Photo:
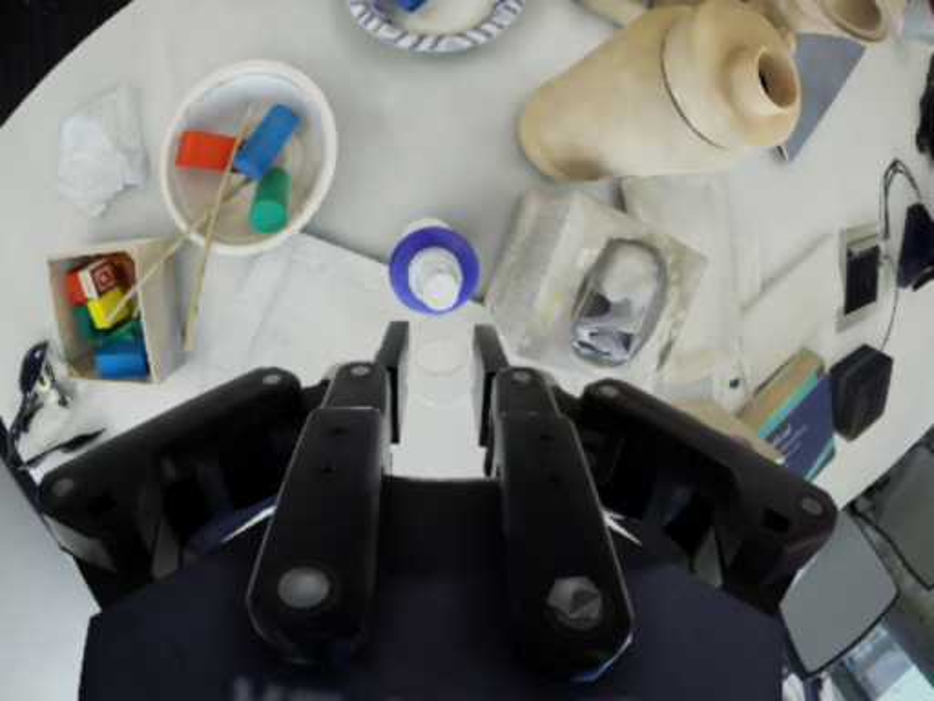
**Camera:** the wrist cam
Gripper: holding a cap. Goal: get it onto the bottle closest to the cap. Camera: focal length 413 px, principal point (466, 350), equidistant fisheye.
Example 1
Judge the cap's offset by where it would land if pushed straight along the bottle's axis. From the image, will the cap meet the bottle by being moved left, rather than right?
No
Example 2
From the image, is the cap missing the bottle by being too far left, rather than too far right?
Yes
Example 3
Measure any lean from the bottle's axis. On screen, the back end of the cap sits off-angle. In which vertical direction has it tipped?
Up
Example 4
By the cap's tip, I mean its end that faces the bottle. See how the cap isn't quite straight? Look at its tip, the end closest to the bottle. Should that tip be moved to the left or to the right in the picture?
Left
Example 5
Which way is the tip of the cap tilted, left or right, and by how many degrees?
Right, 3 degrees
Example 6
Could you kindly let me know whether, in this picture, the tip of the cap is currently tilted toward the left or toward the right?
The tip is tilted toward the right.
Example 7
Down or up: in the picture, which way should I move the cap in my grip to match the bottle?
up
